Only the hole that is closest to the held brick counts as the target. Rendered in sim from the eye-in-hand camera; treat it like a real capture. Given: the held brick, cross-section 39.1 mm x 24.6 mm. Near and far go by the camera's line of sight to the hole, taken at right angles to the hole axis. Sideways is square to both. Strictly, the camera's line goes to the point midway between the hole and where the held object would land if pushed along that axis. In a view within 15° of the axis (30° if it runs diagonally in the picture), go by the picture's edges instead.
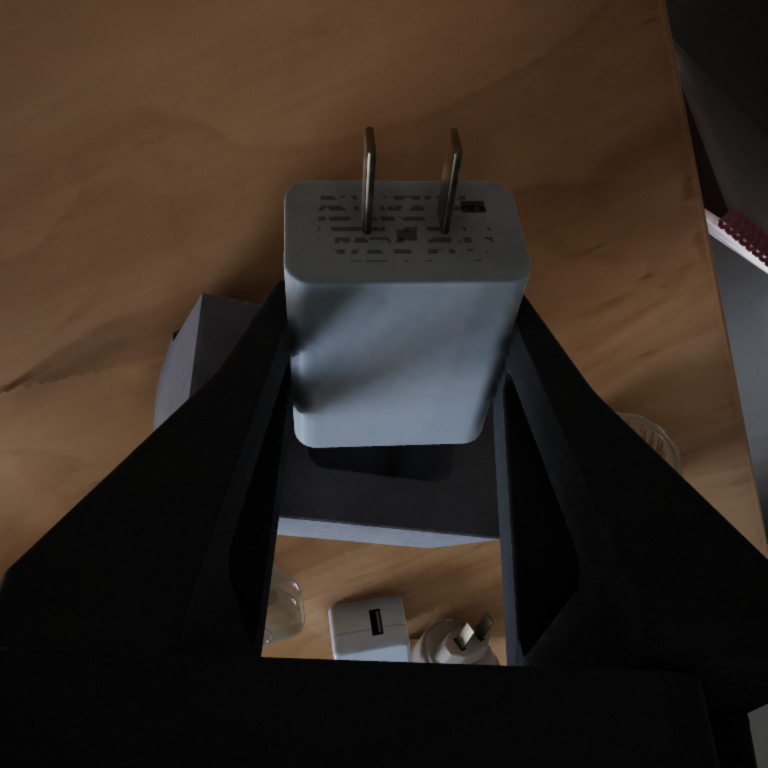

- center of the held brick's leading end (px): (386, 399)
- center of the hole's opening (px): (384, 425)
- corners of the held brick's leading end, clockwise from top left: (294, 356), (467, 353), (484, 444), (294, 450)
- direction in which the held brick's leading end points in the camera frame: [-0.06, 0.60, 0.80]
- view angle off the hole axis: 28.6 degrees
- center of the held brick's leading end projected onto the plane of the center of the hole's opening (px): (340, 423)

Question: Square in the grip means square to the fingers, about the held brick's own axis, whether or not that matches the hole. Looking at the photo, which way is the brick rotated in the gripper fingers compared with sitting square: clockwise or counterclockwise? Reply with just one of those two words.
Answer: counterclockwise

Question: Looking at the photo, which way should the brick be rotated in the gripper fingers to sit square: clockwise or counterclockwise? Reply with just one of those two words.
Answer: clockwise

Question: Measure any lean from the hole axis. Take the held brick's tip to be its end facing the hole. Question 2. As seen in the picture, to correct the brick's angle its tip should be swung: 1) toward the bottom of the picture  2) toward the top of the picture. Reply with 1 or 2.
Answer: 2

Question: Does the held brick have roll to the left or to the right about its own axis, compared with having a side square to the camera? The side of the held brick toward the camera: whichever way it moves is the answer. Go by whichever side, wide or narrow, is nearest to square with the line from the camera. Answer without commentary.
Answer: right

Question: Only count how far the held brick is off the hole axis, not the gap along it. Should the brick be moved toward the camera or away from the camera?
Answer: away from the camera

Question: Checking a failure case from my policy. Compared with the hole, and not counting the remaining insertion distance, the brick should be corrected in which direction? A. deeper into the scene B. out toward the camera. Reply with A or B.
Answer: A

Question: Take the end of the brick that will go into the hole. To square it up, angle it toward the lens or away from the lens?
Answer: Toward the lens

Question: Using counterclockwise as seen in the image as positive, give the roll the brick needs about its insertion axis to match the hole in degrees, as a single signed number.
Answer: -1.7

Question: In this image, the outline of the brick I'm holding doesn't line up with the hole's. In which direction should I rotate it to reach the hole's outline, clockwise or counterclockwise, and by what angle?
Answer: Clockwise, 1.7°.
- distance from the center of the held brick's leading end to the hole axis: 12 mm
